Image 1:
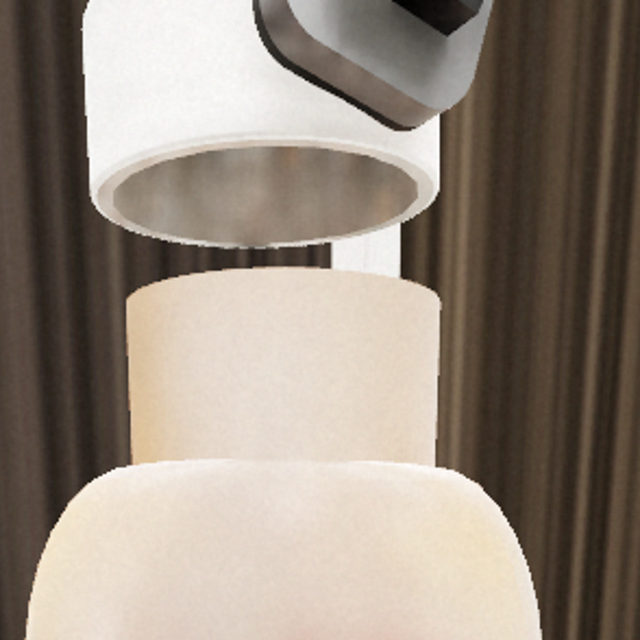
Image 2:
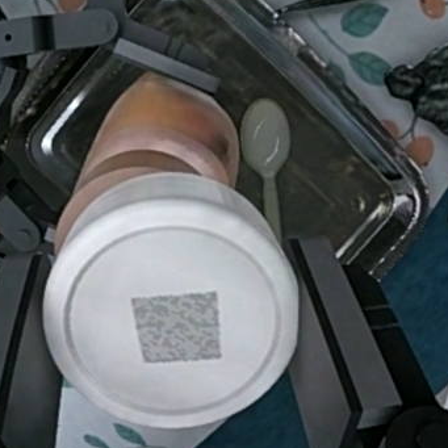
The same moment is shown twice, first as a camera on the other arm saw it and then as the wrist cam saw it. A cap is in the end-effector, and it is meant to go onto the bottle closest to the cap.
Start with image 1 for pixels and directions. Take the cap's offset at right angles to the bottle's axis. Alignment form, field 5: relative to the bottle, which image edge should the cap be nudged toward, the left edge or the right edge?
Right edge
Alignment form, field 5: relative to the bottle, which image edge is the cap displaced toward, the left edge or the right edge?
Left edge
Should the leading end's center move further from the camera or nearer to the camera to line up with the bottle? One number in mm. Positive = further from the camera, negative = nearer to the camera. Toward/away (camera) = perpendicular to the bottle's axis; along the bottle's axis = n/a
-5.4
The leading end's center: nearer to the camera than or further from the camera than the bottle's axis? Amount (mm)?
further, 5.4 mm
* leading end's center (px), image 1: [265, 201]
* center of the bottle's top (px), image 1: [282, 308]
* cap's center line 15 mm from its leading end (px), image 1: [261, 54]
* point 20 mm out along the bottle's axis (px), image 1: [281, 112]
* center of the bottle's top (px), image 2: [142, 254]
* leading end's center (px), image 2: [171, 282]
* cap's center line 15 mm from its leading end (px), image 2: [172, 321]
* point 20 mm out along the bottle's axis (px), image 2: [138, 299]
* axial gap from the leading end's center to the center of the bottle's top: 12.7 mm
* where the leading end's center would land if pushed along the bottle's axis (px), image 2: [169, 255]
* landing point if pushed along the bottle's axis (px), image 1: [266, 318]
